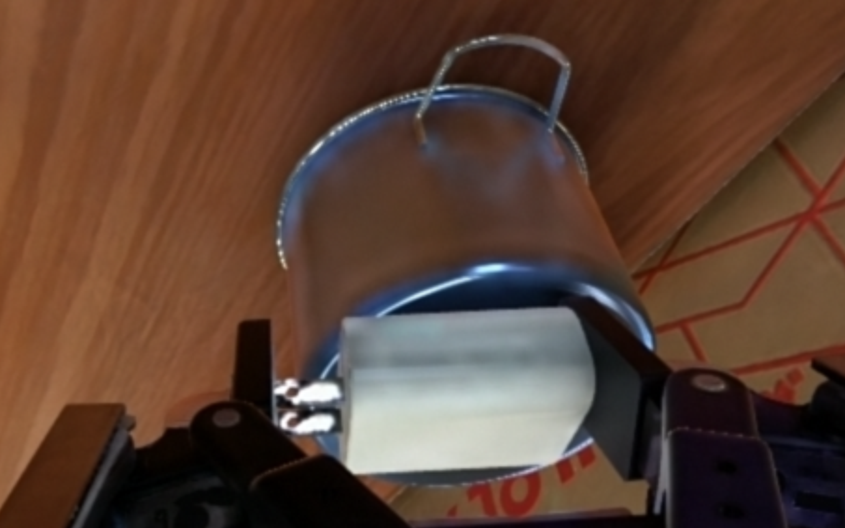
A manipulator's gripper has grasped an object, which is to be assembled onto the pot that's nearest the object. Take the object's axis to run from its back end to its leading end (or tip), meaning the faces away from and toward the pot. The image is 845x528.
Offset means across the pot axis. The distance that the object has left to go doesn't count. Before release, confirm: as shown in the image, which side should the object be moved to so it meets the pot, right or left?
Right

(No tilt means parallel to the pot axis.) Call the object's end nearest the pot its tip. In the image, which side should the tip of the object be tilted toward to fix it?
Left

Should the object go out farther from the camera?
Yes

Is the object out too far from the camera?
No

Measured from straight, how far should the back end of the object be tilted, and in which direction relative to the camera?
6°, toward the camera

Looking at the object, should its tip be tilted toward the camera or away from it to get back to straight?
away

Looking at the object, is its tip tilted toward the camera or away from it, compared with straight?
toward
